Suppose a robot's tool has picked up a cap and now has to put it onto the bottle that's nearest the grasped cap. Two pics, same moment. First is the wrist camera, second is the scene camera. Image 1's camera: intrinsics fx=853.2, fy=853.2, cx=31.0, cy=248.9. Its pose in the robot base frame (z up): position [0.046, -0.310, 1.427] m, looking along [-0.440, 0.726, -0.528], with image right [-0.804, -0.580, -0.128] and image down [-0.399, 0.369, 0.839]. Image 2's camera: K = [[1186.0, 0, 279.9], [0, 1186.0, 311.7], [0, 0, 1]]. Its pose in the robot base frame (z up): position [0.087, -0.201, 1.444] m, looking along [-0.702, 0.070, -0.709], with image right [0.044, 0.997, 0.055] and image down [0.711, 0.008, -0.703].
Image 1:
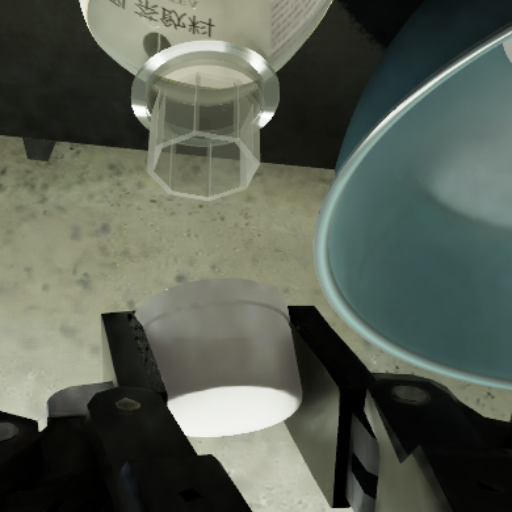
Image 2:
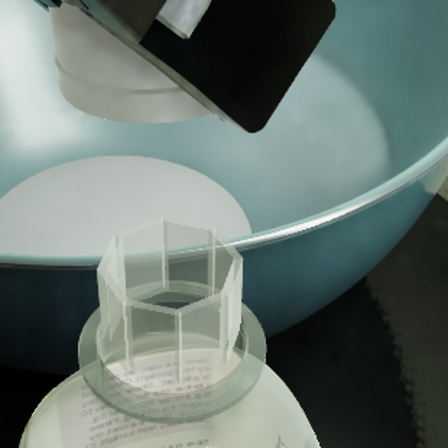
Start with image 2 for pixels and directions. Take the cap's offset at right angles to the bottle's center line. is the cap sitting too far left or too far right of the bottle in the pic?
too far left
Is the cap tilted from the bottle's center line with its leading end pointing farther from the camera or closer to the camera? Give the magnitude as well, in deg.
Closer, 8 degrees
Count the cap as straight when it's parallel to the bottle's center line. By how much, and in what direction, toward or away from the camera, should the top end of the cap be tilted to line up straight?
8° toward the camera
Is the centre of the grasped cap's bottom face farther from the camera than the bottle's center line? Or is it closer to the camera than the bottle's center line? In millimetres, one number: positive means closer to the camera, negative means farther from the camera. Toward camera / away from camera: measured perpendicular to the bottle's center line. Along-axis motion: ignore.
-1.8
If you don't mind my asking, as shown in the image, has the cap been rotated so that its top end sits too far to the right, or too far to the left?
Its top end sits 4° too far to the left.
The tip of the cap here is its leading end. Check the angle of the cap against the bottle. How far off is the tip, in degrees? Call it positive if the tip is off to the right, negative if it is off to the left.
+4°
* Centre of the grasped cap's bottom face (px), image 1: [208, 314]
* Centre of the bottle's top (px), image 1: [202, 167]
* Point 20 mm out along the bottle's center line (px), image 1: [199, 245]
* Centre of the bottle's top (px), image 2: [170, 263]
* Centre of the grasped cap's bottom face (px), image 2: [160, 75]
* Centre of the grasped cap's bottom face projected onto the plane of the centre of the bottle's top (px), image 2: [164, 256]
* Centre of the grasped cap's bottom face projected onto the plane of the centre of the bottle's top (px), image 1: [211, 169]
